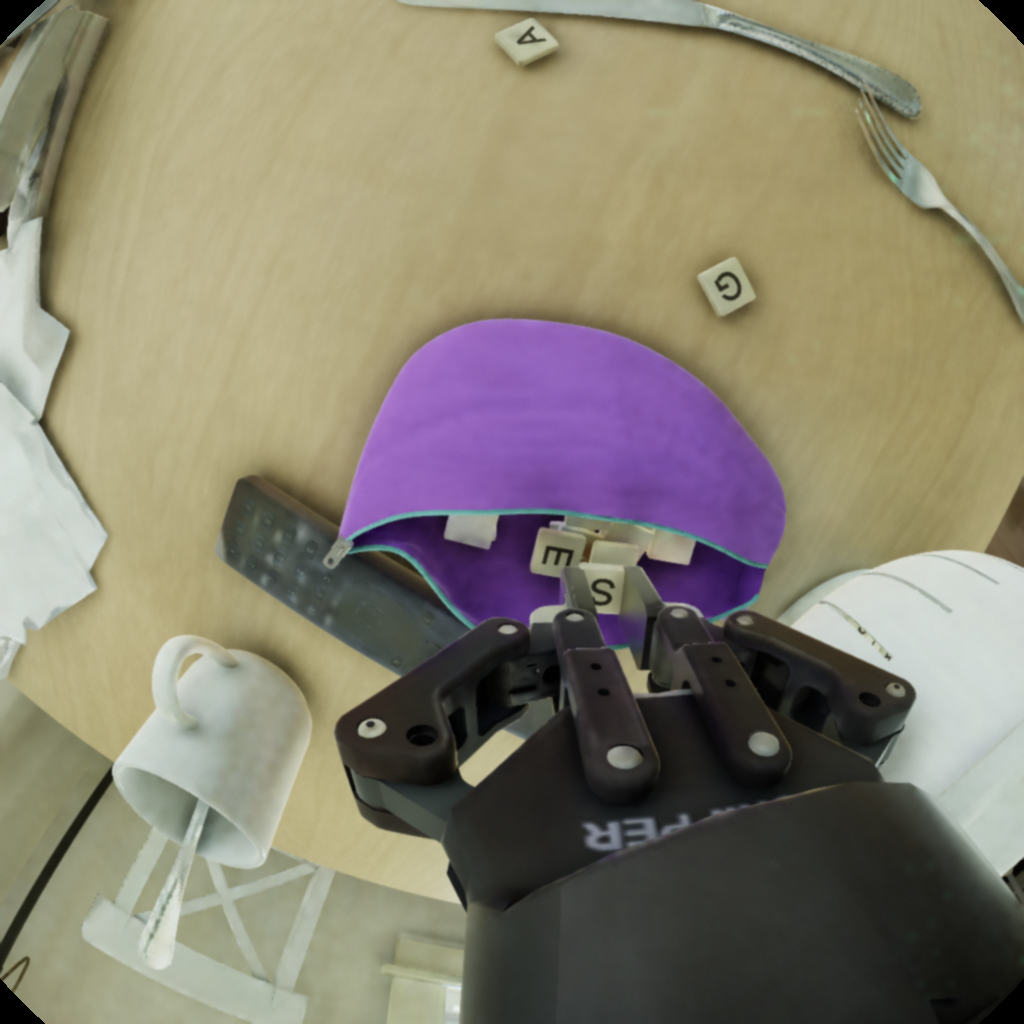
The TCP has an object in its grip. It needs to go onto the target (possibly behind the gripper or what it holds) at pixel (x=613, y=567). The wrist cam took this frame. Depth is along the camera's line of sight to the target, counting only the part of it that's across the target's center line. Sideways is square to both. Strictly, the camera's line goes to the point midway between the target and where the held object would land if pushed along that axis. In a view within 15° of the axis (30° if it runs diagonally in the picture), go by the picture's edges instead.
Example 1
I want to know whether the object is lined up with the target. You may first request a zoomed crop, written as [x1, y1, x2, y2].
[490, 480, 660, 650]
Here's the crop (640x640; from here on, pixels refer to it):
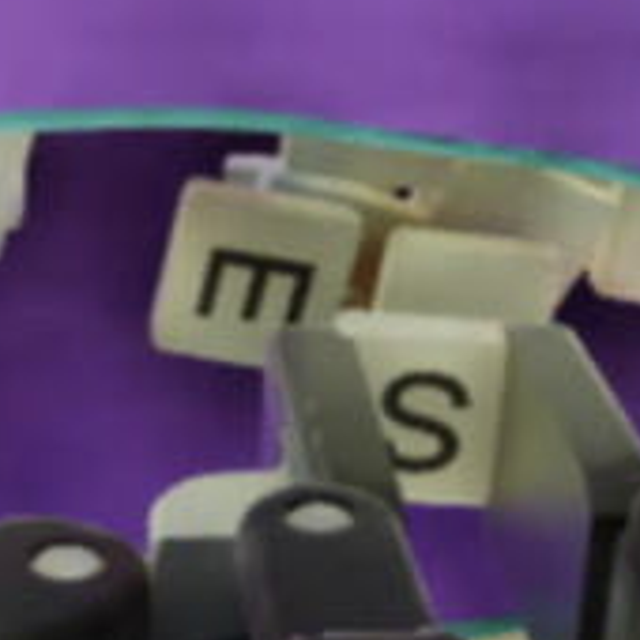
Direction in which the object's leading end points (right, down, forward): [0.01, -0.38, 0.92]
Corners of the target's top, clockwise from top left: x=395, y=242, x=568, y=260, x=528, y=414, x=361, y=399

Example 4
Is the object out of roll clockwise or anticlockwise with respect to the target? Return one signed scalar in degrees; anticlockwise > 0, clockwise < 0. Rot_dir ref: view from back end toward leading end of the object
1

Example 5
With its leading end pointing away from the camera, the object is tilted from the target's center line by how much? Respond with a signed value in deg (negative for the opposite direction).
0

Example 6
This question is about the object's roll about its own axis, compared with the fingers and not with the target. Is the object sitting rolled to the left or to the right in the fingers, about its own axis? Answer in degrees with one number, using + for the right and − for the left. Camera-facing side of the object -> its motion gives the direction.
5
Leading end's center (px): x=414, y=398
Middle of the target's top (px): x=464, y=331

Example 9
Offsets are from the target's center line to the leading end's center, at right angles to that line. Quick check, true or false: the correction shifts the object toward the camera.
False
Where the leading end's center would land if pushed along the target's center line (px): x=389, y=317

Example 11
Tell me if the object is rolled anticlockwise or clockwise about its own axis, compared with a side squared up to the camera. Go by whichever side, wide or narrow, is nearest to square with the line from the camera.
Clockwise
